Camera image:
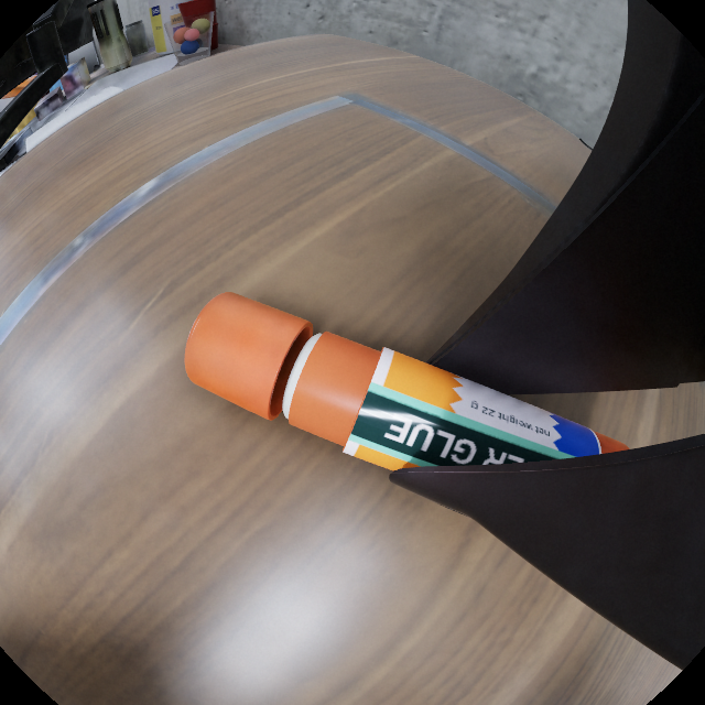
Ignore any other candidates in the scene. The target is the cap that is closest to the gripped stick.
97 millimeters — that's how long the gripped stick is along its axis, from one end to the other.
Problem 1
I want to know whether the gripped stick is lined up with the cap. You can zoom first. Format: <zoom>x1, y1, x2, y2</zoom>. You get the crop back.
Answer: <zoom>200, 160, 590, 550</zoom>
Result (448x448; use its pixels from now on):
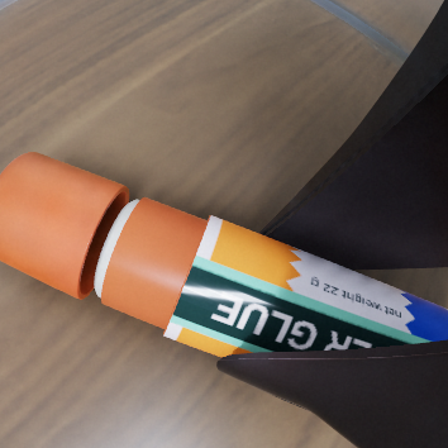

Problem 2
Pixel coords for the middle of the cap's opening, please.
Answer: [105, 243]

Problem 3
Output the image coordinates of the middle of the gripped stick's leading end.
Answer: [115, 246]

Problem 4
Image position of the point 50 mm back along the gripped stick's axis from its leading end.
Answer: [326, 326]

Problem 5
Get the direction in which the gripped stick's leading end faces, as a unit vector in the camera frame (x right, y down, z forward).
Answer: [-0.93, -0.36, 0.08]

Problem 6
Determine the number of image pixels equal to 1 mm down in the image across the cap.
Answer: 4.5

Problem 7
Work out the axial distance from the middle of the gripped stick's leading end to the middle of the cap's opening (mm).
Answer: 3 mm

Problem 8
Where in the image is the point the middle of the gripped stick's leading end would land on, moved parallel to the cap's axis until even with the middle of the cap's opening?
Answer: [103, 242]

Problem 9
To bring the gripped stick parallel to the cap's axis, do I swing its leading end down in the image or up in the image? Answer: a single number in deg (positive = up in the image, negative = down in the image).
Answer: 0

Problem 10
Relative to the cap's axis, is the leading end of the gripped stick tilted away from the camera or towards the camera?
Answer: Away

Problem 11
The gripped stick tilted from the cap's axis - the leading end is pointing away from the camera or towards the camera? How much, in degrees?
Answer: Away, 2°
